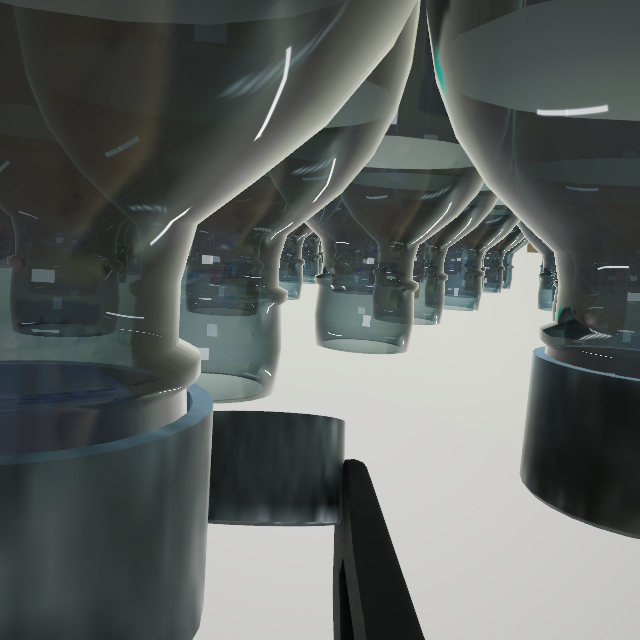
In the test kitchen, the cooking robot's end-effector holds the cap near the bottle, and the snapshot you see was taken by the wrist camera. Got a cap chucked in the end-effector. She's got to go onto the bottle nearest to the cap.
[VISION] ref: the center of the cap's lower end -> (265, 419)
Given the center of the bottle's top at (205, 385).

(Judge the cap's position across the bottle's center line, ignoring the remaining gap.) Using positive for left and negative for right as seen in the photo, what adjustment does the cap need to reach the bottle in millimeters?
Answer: +10.7 mm

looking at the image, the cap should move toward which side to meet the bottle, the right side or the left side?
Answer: the left side

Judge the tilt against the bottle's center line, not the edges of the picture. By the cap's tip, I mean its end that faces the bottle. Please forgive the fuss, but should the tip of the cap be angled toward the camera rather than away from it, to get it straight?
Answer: Yes

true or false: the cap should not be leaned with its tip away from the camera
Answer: true

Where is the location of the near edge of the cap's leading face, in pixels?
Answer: (270, 411)

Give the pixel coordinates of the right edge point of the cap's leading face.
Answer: (344, 423)

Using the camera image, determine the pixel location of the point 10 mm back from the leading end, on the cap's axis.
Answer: (262, 478)

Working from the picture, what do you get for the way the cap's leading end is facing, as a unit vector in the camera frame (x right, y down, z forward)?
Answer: [0.03, -0.97, 0.24]

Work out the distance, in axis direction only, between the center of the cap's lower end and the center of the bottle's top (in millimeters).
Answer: 5.5

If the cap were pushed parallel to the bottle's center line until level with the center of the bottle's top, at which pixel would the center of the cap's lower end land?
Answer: (267, 389)

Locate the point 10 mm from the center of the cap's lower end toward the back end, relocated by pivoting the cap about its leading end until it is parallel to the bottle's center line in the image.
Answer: (262, 474)
